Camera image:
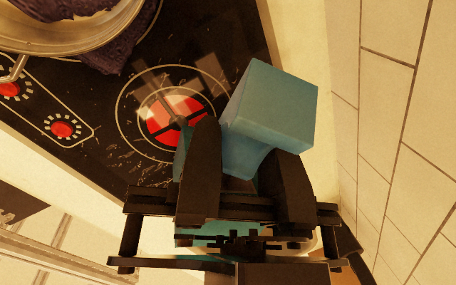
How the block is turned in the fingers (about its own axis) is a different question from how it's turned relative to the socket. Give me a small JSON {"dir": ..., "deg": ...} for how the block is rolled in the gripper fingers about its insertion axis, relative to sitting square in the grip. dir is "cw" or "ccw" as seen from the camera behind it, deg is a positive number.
{"dir": "cw", "deg": 12}
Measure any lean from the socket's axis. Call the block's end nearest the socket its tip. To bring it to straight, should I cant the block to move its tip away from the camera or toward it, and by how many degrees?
Tip toward the camera, 31°
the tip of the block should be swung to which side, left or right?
right
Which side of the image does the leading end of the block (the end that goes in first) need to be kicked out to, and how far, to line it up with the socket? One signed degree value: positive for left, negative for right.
-9°
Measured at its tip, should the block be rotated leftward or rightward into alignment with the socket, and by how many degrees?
Rightward, 9°
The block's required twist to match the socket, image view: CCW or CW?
CCW
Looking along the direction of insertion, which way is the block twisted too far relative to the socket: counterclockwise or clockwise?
clockwise
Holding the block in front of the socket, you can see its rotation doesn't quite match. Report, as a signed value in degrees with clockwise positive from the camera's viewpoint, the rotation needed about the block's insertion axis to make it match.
-18 degrees
